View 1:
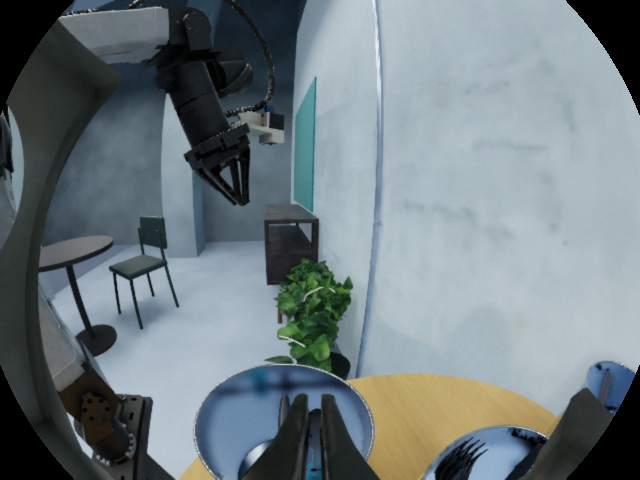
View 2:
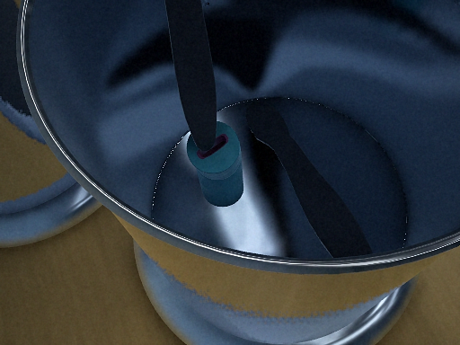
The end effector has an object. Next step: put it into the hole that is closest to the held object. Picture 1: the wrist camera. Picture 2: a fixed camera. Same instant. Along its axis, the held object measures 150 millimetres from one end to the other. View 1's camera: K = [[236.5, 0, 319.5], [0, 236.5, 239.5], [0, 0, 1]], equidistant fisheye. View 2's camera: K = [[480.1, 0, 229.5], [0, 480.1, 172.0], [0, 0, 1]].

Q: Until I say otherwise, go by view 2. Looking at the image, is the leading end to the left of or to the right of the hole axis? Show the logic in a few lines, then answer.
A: Leading end at (207, 147), hole at (213, 146)
Gap along the axis ≈ 1.9 mm
Pushed straight in, it lands at (207, 148)
Its miss has a component of 5.2 px left
Scale that way ≈ 2.6 px/mm
Offset = 5.2 / 2.6 = 2.0 mm
Answer: left
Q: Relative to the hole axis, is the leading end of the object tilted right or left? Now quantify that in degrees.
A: right, 1°
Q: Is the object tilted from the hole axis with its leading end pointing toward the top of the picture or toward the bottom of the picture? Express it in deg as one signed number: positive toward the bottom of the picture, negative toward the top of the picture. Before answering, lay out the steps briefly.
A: Leading end at (207, 147)
50 mm back along its center line: (190, 41)
If it were straight, that would be at (189, 115)
The difference has a component of 80.0 px toward the top of the picture
At about 3.38 px/mm, that's 80.0 / 3.38 = 23.7 mm
Its back end leans asin(23.7 / 50) = 28° that way, so its leading end points toward the bottom of the picture
Answer: +28
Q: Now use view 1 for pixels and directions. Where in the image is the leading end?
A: (319, 467)
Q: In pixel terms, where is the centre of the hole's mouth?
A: (317, 468)
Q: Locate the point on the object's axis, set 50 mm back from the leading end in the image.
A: (319, 457)
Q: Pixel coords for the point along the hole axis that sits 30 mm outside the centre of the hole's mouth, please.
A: (319, 450)
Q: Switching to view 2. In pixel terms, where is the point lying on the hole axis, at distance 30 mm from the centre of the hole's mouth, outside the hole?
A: (205, 129)
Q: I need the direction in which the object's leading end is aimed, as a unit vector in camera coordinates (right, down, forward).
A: [0.06, 0.58, 0.81]
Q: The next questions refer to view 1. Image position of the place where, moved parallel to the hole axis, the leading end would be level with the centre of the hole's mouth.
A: (319, 468)
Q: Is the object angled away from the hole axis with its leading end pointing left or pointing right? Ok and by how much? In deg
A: right, 2°
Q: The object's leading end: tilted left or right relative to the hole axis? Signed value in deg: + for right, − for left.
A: +2
